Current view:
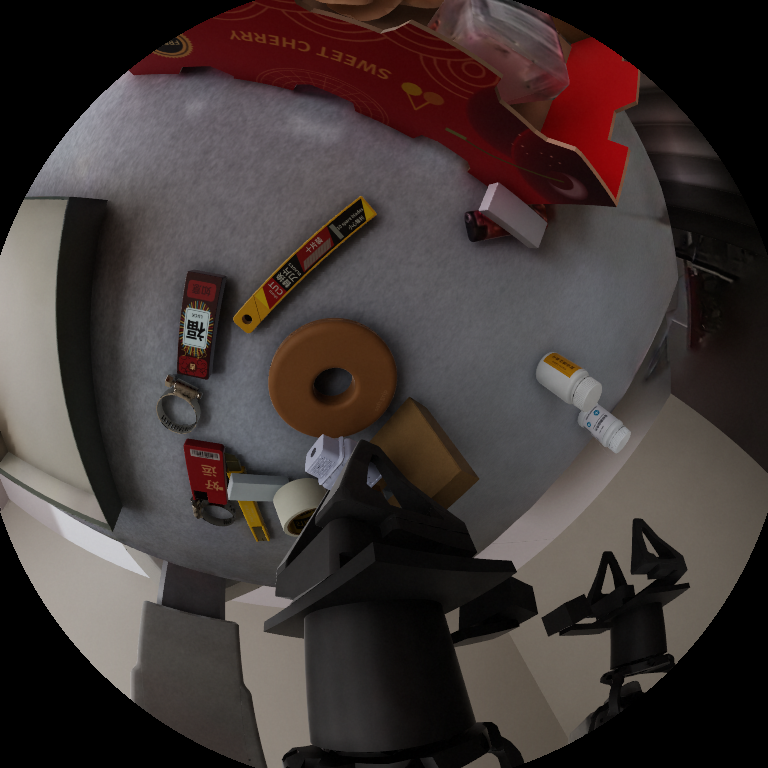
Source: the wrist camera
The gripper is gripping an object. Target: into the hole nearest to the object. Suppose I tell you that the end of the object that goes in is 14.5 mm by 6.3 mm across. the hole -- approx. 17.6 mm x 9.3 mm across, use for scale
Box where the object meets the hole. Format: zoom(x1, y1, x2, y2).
zoom(310, 420, 430, 540)
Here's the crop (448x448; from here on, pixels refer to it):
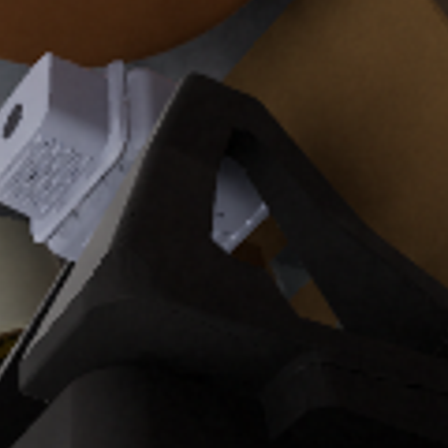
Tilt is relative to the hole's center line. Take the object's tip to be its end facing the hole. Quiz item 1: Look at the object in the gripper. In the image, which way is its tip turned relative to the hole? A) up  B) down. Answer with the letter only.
B
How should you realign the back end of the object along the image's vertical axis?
Tilt it down
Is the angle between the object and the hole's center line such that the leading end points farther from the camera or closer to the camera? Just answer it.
Closer
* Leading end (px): (284, 240)
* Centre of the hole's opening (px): (311, 249)
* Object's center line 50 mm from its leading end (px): (37, 133)
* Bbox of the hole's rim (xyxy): [273, 200, 351, 297]
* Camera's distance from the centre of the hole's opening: 19.3 cm
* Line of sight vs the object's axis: 56.9°
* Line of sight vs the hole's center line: 48.9°
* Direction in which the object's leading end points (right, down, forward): [0.78, 0.49, 0.39]
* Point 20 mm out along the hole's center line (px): (228, 219)
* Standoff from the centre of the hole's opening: 6.4 mm
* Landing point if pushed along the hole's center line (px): (309, 249)
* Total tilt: 6.7°
